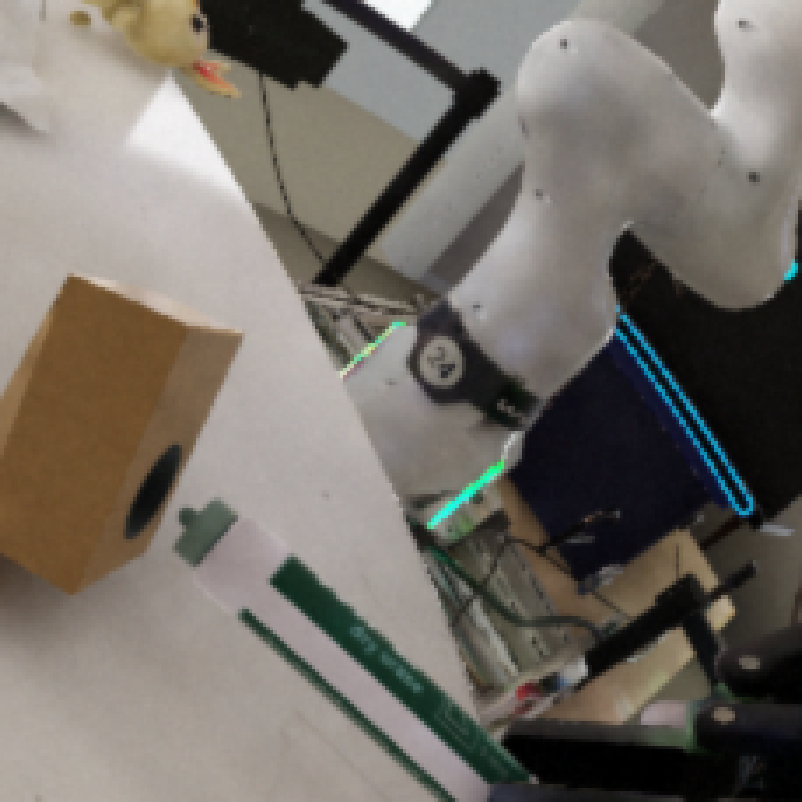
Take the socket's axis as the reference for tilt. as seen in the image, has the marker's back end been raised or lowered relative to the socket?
it's been lowered.
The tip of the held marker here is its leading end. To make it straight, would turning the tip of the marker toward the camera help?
No
